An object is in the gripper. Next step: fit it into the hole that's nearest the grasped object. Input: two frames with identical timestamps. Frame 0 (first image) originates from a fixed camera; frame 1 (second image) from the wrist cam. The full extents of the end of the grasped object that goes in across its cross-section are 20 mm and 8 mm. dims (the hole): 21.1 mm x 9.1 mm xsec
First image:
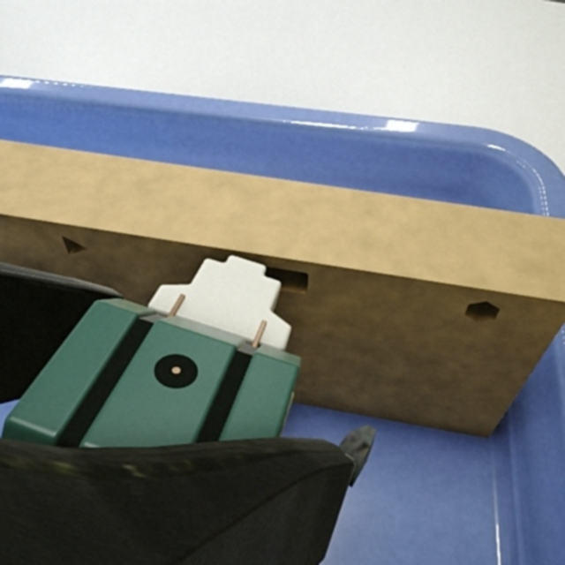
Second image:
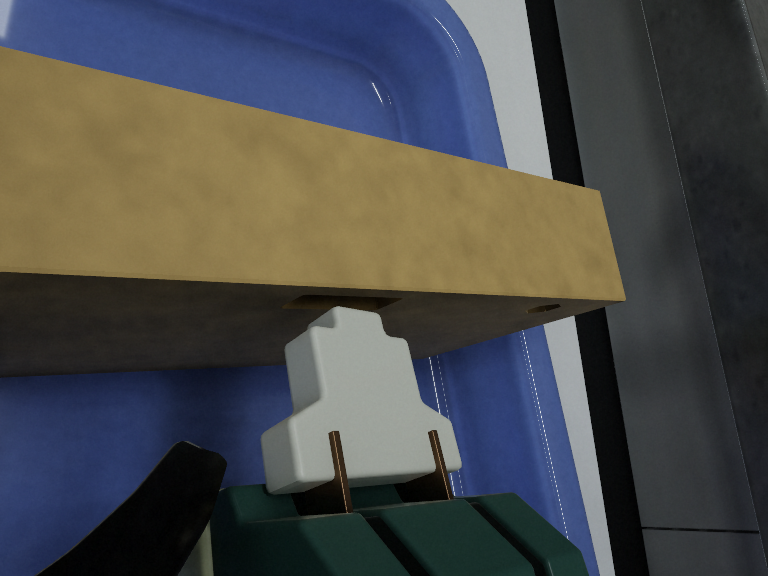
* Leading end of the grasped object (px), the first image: [246, 271]
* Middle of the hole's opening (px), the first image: [269, 277]
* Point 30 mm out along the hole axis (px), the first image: [243, 372]
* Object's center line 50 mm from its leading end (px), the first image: [171, 423]
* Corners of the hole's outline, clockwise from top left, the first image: [230, 260], [308, 273], [307, 294], [232, 282]
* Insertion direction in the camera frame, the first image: [0.19, -0.76, 0.62]
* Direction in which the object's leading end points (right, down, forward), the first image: [0.25, -0.61, 0.75]
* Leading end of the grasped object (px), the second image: [343, 318]
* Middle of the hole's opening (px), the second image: [343, 303]
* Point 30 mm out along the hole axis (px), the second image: [364, 477]
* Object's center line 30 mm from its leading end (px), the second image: [380, 510]
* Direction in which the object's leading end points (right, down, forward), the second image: [-0.20, -0.88, 0.43]
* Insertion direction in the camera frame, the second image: [-0.14, -0.96, 0.24]
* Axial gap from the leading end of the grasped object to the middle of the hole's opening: 4.5 mm
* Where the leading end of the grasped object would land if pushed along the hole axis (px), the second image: [340, 291]
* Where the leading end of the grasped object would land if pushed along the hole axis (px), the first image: [250, 258]
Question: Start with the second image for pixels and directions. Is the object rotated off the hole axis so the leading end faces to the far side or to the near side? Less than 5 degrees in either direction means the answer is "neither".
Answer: Far side
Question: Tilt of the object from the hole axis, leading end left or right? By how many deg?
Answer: Left, 4 degrees
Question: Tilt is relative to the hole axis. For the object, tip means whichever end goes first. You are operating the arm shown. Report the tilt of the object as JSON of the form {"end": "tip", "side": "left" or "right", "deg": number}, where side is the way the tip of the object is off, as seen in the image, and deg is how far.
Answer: {"end": "tip", "side": "left", "deg": 4}
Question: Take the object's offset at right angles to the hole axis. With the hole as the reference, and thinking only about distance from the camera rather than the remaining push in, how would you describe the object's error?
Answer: Closer to the camera than the target
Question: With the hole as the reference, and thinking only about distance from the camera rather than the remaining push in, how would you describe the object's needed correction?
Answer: Further from the camera
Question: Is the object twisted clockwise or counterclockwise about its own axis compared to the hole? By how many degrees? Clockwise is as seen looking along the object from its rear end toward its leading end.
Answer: Clockwise, 8 degrees
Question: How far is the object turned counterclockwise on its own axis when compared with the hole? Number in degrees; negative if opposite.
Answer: -8
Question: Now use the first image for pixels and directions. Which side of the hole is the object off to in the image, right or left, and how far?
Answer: Left, 6.3 mm
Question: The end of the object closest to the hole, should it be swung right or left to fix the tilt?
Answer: It should be swung left.
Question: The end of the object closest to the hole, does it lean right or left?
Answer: It leans right.
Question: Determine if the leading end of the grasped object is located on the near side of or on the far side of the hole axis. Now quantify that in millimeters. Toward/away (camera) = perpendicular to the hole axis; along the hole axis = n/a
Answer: Near side, 5.8 mm
